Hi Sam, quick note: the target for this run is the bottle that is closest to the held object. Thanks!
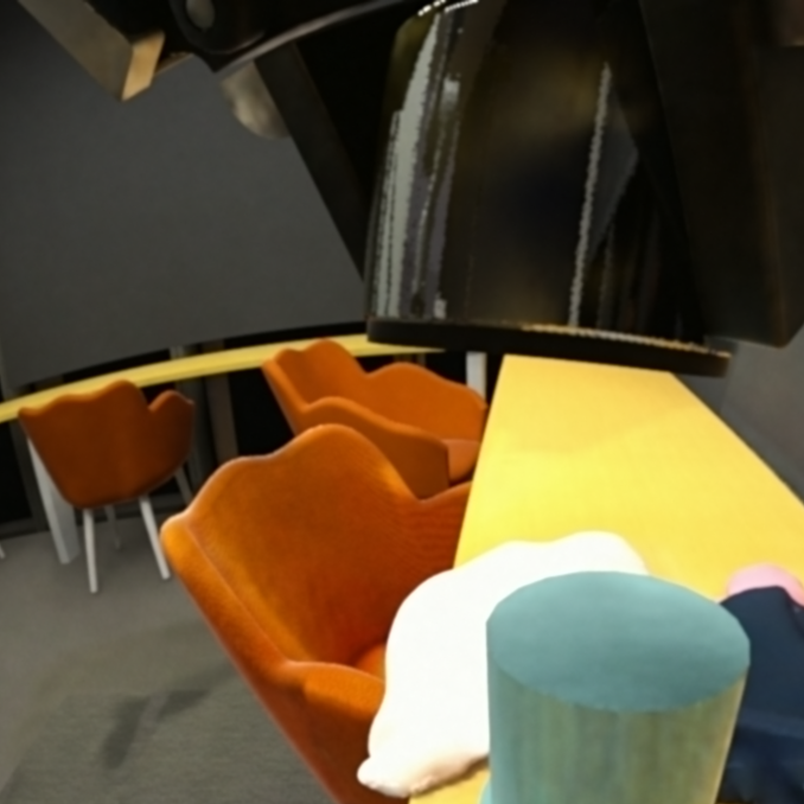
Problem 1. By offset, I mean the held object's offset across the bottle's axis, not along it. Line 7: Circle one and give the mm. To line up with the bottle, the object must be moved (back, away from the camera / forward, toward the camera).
Forward, toward the camera, 1.1 mm
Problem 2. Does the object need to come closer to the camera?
Yes.
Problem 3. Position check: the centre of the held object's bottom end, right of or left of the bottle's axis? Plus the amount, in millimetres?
Left, 9.5 mm
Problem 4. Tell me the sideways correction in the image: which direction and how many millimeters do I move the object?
Right, 9.5 mm
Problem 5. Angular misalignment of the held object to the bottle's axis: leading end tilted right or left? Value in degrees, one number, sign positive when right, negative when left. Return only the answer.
-5
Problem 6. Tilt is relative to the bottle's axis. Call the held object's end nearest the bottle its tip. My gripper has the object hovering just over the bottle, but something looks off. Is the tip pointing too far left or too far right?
Too far left.
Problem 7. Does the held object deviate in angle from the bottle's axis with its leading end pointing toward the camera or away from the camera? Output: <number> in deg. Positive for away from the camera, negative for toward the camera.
-4
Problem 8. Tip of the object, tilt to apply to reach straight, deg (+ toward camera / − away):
-4°
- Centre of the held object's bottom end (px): (547, 351)
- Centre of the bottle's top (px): (618, 627)
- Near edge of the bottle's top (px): (621, 708)
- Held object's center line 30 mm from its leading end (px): (585, 79)
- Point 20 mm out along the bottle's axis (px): (633, 467)
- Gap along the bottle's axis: 32.0 mm
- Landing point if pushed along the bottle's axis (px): (540, 618)
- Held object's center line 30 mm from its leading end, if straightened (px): (559, 72)
